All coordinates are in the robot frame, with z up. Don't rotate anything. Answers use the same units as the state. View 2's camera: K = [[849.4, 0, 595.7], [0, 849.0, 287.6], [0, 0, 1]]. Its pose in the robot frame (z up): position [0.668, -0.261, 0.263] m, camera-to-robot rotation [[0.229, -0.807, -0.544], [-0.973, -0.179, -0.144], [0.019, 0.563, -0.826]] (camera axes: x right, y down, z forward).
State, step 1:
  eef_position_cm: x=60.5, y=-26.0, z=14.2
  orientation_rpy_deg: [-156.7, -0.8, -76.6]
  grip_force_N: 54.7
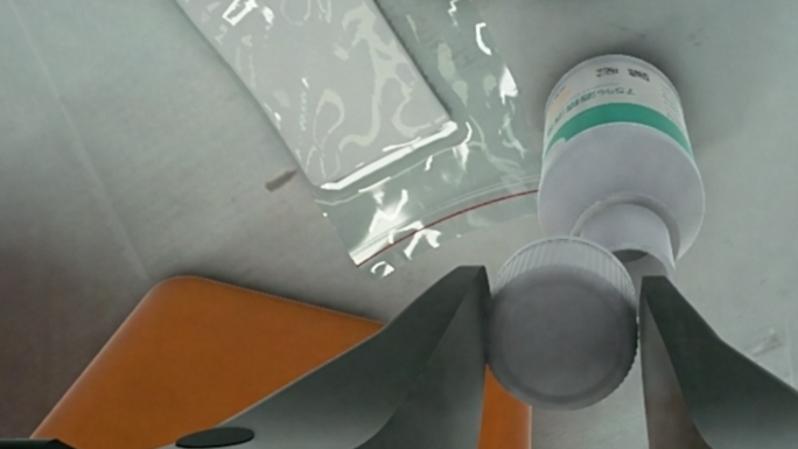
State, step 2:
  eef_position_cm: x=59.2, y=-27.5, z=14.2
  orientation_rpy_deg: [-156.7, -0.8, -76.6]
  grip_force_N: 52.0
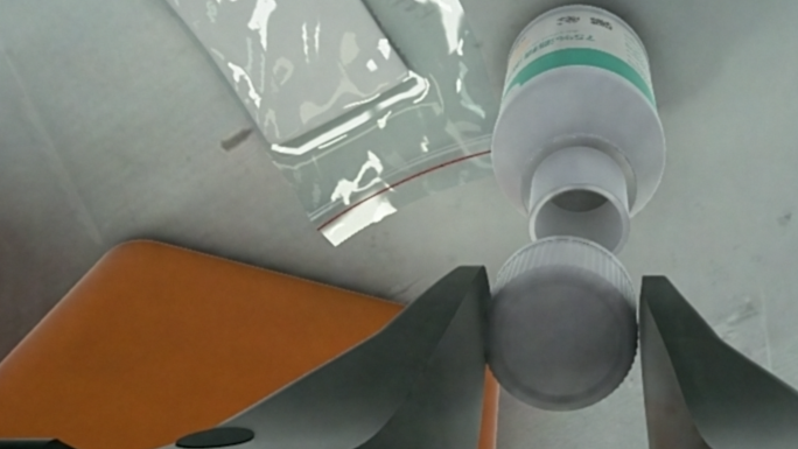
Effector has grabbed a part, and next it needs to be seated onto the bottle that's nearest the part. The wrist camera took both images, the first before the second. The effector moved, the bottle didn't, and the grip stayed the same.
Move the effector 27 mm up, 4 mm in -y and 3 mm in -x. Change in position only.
x=-0.3, y=-0.4, z=2.7
